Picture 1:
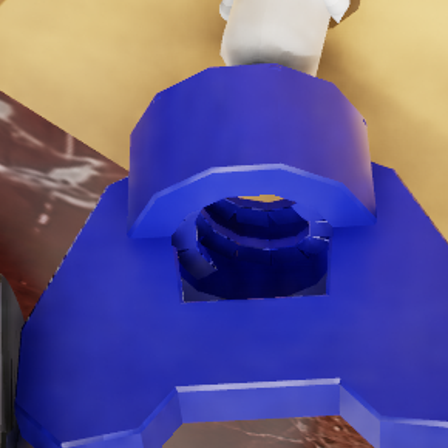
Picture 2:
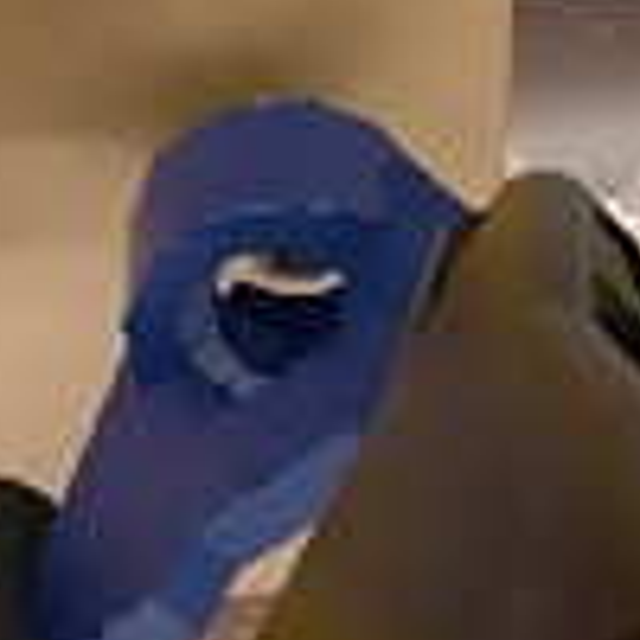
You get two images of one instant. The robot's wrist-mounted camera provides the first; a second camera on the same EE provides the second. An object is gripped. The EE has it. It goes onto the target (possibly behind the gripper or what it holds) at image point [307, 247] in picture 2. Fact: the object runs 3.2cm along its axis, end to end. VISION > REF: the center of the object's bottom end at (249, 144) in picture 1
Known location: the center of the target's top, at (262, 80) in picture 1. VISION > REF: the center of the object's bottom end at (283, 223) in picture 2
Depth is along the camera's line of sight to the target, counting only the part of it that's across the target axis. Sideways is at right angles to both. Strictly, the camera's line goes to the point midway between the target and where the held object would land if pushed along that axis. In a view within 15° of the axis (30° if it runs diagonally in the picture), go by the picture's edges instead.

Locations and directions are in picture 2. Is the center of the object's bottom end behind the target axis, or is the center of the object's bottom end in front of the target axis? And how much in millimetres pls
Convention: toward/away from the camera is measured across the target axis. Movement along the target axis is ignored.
In front, 4.5 mm

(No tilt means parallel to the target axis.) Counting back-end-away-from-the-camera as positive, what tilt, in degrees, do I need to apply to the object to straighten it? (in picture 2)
-7 degrees

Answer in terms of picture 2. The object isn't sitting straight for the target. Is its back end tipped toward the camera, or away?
Away

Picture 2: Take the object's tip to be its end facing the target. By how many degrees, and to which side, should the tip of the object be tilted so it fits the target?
12° to the left

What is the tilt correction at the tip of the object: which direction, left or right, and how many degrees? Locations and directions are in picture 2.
Left, 12°

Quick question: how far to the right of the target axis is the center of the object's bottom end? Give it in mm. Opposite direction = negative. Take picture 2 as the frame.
-0.9

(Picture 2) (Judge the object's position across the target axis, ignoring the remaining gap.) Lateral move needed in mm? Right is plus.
0.9 mm
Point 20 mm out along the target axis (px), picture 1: (213, 259)
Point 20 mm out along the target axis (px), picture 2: (365, 386)
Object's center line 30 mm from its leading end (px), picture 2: (293, 533)
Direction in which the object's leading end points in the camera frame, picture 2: [-0.01, -0.51, 0.86]
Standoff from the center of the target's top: 3.7 mm
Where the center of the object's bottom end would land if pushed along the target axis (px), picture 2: (274, 201)
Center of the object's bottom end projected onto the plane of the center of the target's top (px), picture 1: (257, 113)

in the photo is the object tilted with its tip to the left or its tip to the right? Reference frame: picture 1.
left

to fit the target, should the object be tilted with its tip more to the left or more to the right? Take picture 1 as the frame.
right
